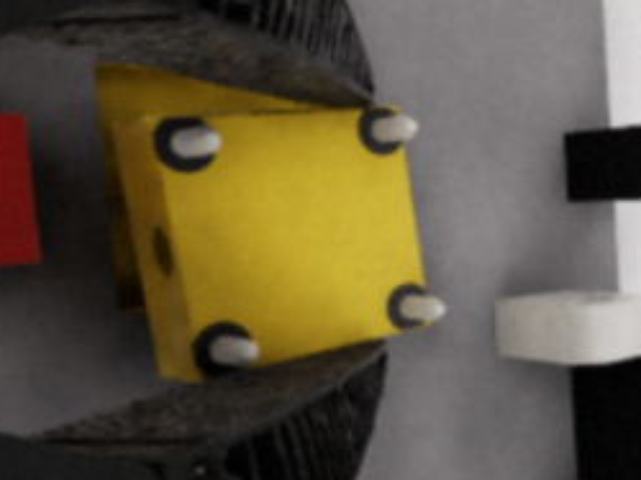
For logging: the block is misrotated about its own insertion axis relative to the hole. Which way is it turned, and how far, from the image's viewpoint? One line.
counterclockwise 4 degrees
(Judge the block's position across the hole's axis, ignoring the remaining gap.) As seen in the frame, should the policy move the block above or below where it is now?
Above
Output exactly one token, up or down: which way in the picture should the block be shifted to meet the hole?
up
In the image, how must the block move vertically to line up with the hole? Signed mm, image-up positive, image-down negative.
+10 mm
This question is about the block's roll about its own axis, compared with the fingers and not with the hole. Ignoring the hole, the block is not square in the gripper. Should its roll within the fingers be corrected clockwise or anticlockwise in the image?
Clockwise
